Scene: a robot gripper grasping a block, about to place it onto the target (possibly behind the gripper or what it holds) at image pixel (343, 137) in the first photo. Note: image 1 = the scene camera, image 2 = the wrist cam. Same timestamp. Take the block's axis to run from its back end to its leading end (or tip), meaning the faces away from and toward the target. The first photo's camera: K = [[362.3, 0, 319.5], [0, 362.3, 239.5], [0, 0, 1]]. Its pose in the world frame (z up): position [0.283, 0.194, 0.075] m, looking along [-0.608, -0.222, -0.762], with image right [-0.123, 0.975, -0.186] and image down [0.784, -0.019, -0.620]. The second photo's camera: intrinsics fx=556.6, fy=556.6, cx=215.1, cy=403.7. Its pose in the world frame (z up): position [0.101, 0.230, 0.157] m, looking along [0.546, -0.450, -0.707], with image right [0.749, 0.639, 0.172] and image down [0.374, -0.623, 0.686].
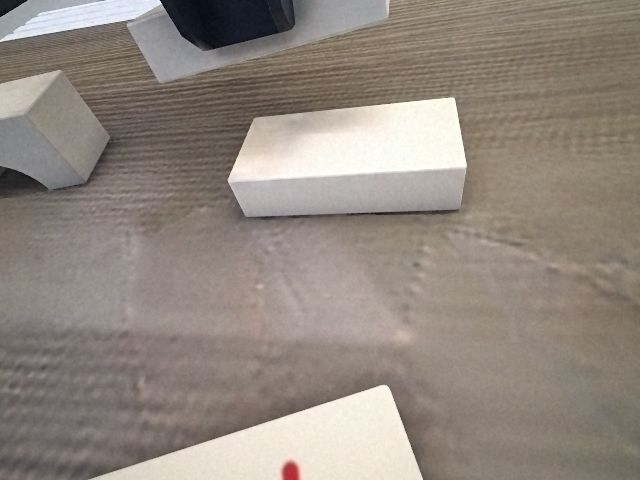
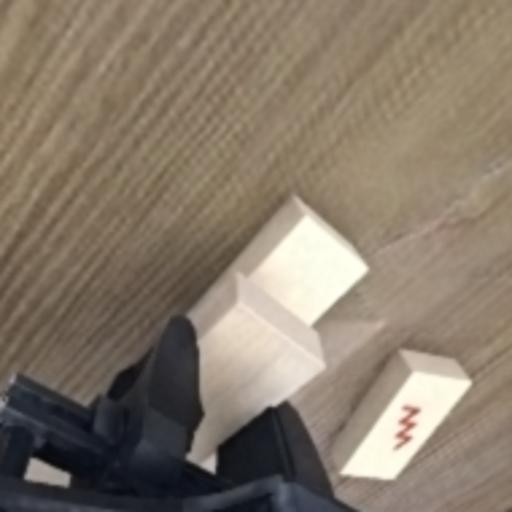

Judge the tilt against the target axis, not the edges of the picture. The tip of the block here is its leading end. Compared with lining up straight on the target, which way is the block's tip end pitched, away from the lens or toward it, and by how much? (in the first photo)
Toward the lens, 8°

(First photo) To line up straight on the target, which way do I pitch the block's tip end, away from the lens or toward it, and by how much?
Away from the lens, 8°

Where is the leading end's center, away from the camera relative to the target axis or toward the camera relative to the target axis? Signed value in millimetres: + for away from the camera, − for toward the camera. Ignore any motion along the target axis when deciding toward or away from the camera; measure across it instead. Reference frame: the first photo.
21.0

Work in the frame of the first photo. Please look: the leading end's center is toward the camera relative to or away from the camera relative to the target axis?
away
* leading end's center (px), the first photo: (276, 37)
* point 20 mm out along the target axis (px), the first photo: (331, 65)
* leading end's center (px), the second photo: (205, 369)
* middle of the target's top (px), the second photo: (269, 315)
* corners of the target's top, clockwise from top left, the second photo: (306, 213), (371, 269), (241, 394), (173, 358)
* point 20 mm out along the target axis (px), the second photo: (286, 354)
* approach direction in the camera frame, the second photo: [-0.17, -0.69, 0.71]
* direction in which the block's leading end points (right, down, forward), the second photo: [-0.01, -0.70, 0.71]
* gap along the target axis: 21.2 mm
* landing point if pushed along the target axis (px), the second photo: (195, 326)
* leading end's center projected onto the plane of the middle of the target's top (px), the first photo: (295, 107)

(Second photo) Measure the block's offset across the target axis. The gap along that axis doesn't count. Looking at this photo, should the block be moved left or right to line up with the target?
It should be moved right.

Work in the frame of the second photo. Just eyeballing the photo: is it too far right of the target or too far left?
It's too far left.
